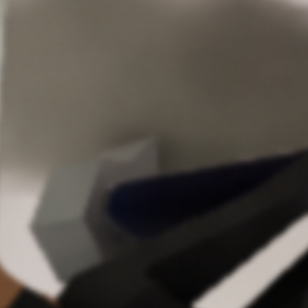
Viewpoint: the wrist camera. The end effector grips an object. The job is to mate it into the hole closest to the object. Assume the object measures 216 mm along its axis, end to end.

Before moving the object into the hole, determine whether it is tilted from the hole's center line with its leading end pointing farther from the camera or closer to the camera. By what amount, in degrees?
closer, 4 degrees
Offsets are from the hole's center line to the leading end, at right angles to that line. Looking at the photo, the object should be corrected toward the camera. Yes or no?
No
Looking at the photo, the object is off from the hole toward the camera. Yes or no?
Yes
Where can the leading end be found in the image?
(118, 218)
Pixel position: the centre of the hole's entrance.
(132, 217)
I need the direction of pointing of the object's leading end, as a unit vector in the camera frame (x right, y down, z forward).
[-0.78, 0.15, 0.60]
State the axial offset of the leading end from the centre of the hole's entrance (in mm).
1 mm
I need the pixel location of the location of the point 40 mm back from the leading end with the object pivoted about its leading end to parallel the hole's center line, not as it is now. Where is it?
(226, 197)
